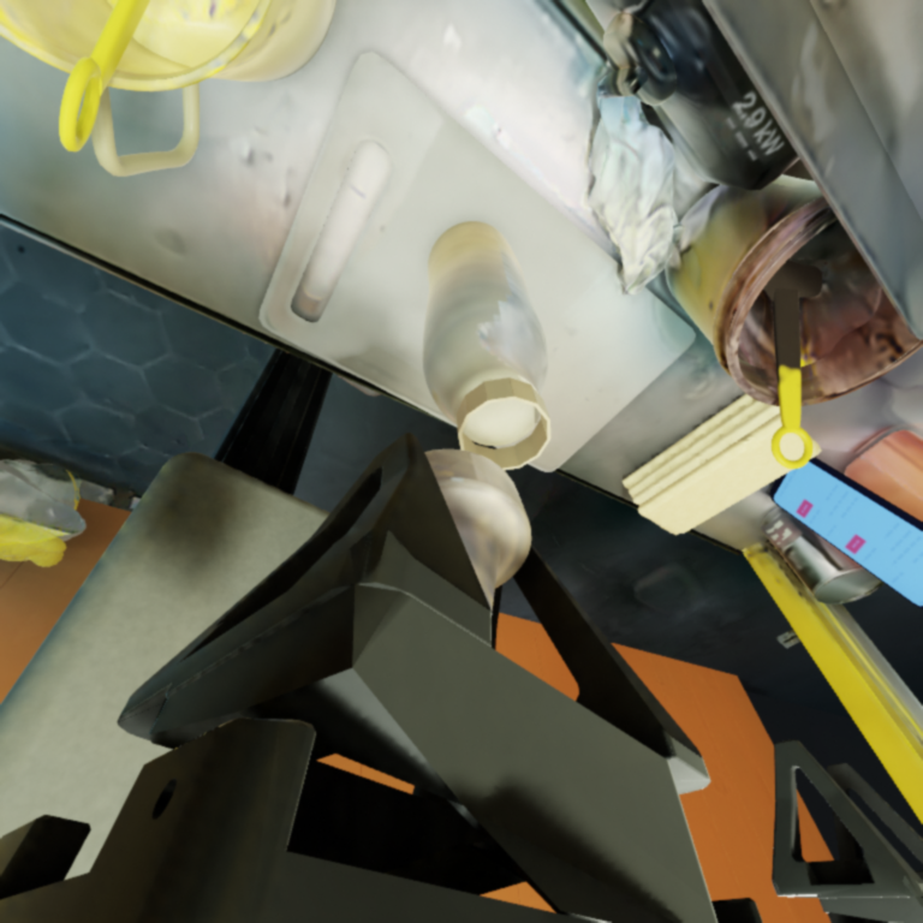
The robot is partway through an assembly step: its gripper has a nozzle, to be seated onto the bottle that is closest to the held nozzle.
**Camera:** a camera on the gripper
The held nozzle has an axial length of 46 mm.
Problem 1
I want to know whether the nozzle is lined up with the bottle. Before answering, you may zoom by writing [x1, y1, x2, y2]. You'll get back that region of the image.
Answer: [220, 210, 620, 610]
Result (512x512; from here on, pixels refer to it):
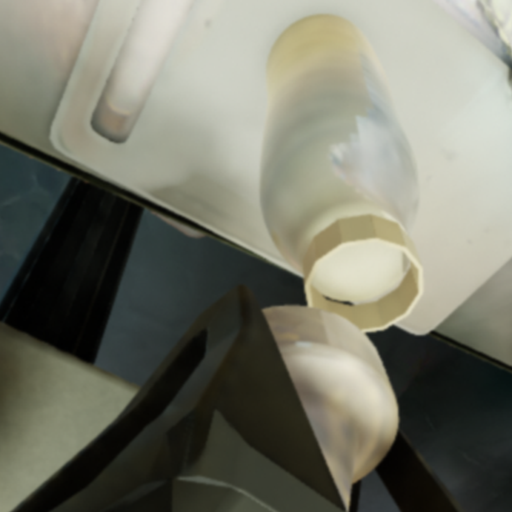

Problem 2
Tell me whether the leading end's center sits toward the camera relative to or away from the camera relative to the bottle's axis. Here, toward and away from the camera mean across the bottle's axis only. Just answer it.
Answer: Toward

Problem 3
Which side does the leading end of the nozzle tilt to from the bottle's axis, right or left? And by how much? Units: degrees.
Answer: Left, 3 deg

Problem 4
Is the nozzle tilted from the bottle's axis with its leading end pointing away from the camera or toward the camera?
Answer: Away

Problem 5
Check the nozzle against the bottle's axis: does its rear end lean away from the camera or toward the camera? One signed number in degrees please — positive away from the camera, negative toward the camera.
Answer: -9

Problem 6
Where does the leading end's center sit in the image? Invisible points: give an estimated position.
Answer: x=291, y=381

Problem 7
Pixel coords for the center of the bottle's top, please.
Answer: x=364, y=289

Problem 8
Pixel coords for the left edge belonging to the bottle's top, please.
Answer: x=305, y=297

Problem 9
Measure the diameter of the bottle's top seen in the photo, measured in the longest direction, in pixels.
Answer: 118 px

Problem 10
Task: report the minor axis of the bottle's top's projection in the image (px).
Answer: 92 px

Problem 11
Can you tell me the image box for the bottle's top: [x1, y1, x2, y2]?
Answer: [306, 239, 422, 333]

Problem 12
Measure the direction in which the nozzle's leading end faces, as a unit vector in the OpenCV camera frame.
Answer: [-0.09, -0.52, 0.85]

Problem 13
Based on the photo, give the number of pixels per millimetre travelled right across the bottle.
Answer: 3.1

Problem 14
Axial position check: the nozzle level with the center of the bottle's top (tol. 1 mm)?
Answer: No

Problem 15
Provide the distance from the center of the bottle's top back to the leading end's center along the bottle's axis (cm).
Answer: 5.19 cm

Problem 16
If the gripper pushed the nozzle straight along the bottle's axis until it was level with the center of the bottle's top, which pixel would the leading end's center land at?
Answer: x=285, y=255

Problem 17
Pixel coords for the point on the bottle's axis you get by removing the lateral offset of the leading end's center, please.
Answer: x=391, y=415
